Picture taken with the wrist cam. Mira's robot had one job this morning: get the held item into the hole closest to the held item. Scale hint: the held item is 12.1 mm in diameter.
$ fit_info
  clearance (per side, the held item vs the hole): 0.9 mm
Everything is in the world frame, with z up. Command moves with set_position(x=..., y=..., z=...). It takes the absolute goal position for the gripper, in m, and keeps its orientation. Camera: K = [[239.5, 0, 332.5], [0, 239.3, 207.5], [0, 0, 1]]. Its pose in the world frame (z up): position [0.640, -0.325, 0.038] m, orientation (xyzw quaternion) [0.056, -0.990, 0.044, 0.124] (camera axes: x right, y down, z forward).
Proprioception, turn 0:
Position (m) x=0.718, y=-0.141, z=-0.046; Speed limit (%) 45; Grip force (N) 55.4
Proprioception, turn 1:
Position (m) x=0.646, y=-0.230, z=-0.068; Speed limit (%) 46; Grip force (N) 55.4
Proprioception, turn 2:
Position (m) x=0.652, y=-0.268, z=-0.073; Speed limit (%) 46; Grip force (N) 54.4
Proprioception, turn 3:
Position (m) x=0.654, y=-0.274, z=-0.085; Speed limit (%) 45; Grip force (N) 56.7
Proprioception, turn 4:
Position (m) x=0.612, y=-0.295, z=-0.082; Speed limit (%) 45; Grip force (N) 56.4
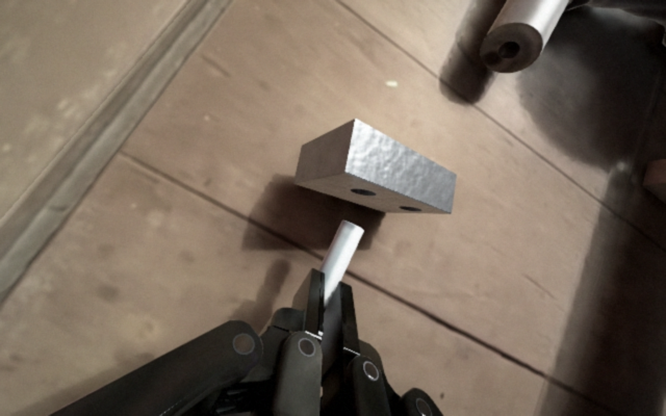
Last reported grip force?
56.4 N
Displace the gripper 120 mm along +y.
set_position(x=0.612, y=-0.175, z=-0.082)
